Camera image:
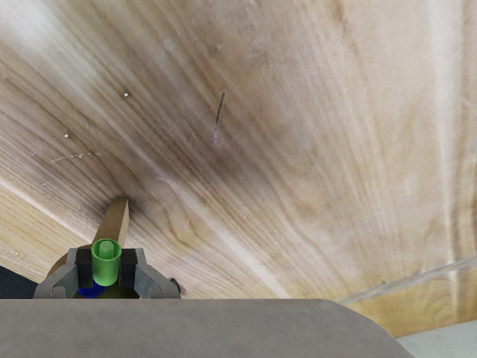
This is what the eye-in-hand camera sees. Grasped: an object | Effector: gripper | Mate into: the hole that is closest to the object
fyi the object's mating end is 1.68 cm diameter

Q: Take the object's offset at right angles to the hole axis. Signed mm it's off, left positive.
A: -9 mm

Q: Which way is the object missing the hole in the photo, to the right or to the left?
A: It's missing it to the right.

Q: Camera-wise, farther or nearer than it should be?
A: Nearer

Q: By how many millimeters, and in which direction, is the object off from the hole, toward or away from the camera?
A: 3 mm toward the camera

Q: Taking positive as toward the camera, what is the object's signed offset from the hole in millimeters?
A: +3 mm

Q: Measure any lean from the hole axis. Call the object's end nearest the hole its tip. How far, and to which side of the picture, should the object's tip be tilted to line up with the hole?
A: 10° to the right
